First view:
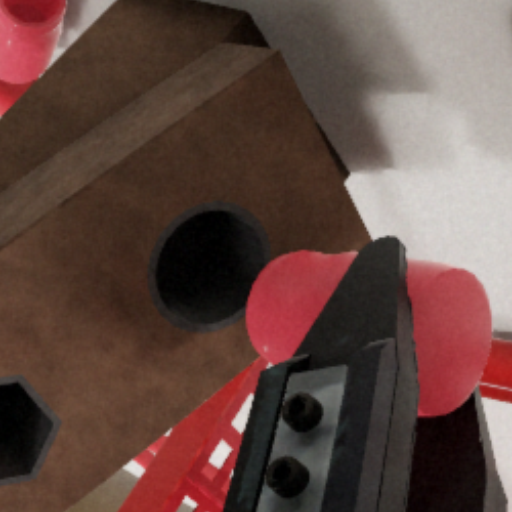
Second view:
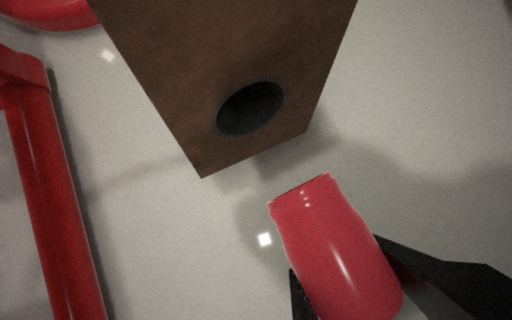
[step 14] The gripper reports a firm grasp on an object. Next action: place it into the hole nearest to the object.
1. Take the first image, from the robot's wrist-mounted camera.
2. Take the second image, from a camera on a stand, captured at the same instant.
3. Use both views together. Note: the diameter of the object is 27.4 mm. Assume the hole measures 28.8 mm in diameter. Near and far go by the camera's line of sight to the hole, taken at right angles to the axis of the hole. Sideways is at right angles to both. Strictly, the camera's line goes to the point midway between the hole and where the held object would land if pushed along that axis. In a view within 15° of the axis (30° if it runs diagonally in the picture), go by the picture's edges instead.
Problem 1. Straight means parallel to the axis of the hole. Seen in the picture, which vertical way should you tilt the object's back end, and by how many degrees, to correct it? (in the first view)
Down, 13°
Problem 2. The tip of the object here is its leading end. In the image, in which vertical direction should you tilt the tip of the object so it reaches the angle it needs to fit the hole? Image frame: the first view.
Up
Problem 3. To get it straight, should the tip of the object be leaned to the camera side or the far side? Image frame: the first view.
Lean it 3° to the far side.
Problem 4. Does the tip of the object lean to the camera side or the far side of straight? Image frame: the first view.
It leans to the camera side, by 3°.
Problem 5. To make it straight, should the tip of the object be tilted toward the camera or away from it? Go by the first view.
The tip should be tilted 3° away from the camera.
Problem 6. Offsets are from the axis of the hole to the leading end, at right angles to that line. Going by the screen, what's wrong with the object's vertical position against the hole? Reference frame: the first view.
It's high
